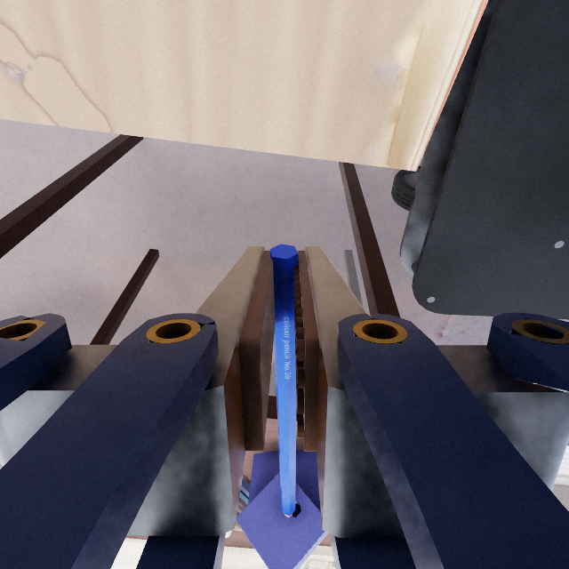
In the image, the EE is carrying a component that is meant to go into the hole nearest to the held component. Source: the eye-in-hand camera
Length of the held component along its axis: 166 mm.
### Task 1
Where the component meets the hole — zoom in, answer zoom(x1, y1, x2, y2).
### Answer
zoom(230, 469, 330, 569)
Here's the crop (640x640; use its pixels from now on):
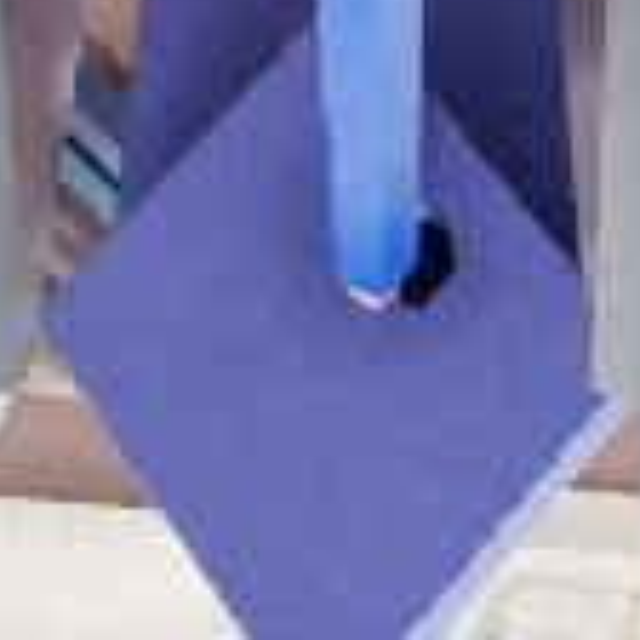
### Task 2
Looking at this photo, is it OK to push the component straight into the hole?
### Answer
Not yet. Tilt the component's rear end 8° to the left and 15° toward the bottom of the picture, pivoting on its leading end. Shift the component 3 mm to the right and 4 mm toward the top of the picture. Then guide it straight in.
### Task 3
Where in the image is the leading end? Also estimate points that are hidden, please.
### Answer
(374, 307)
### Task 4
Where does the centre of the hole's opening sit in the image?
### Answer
(407, 249)
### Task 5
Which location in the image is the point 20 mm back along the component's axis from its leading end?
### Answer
(372, 203)
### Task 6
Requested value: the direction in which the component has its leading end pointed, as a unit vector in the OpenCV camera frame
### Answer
[0.01, 0.80, 0.60]
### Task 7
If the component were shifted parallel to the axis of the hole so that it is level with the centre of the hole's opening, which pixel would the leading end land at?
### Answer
(376, 308)
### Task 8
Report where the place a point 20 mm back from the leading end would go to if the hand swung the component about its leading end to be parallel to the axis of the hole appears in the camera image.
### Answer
(337, 283)
